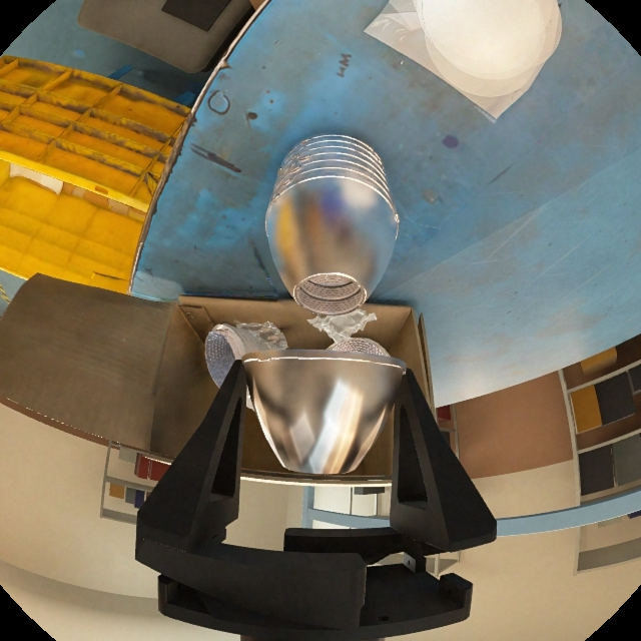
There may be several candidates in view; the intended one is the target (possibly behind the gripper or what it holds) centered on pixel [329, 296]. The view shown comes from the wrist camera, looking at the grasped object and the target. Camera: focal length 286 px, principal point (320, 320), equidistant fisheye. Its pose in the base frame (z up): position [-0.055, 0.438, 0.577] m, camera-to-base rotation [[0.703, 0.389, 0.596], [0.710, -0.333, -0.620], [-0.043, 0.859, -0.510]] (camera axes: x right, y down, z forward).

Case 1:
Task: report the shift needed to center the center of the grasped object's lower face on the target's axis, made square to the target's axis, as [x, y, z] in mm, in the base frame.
[-9.5, 11.6, 0.0]

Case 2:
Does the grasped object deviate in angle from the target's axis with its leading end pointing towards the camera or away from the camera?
Towards

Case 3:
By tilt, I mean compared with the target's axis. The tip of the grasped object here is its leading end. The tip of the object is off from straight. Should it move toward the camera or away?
away

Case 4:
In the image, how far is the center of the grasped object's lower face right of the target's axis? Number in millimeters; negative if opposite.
-1.6

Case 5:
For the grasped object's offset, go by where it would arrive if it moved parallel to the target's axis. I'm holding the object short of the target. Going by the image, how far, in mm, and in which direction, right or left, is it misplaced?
1.6 mm, left

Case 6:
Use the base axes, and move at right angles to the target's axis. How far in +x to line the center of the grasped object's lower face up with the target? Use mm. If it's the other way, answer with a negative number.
-9.5

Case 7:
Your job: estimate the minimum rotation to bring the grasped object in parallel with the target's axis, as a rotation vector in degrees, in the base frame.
[-10, -10, 0]

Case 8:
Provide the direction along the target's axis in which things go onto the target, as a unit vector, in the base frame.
[0.00, 0.00, -1.00]

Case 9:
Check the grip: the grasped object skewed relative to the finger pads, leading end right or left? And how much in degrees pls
Left, 0.1 degrees

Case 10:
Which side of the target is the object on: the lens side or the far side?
the far side

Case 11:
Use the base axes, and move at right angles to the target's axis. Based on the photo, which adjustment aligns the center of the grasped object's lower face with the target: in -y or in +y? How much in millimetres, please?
+y, 11.6 mm

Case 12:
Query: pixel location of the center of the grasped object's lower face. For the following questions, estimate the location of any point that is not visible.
(323, 364)

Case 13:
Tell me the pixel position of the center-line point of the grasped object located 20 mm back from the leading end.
(321, 410)

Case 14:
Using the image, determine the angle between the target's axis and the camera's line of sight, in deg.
54.5 degrees

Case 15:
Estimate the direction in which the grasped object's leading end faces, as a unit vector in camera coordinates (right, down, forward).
[0.05, -0.96, 0.28]

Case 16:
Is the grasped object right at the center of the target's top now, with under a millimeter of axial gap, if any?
No

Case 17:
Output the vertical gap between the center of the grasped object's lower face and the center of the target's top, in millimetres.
25.7 mm

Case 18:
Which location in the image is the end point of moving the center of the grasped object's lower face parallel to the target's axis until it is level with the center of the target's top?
(325, 314)

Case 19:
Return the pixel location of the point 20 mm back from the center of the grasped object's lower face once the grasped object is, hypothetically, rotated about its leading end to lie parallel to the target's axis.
(322, 408)
